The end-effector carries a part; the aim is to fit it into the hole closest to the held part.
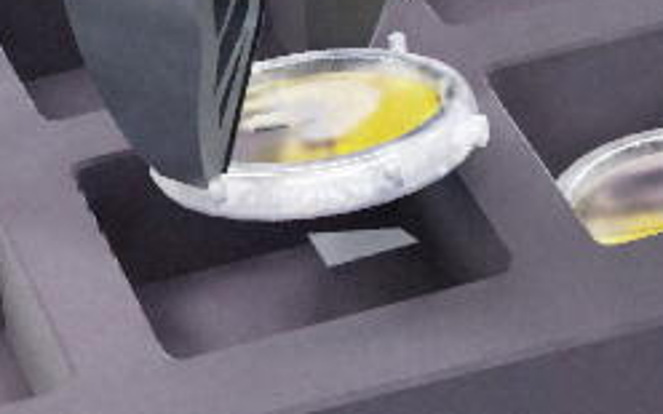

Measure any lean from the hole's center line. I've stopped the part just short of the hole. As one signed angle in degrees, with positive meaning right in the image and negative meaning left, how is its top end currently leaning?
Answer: -4°
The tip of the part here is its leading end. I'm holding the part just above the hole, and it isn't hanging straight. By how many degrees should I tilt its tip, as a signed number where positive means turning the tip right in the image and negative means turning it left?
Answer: -4°
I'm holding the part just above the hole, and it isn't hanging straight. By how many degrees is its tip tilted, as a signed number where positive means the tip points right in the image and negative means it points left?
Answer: 4°
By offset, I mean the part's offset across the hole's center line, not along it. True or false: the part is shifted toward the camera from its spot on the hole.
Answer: False
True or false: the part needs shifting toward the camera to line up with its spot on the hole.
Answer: True
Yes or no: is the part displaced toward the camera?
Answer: No
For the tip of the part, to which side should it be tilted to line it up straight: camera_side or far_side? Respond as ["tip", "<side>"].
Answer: ["tip", "far_side"]
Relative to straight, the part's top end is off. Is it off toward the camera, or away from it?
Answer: away
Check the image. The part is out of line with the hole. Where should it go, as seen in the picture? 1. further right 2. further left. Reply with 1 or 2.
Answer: 2
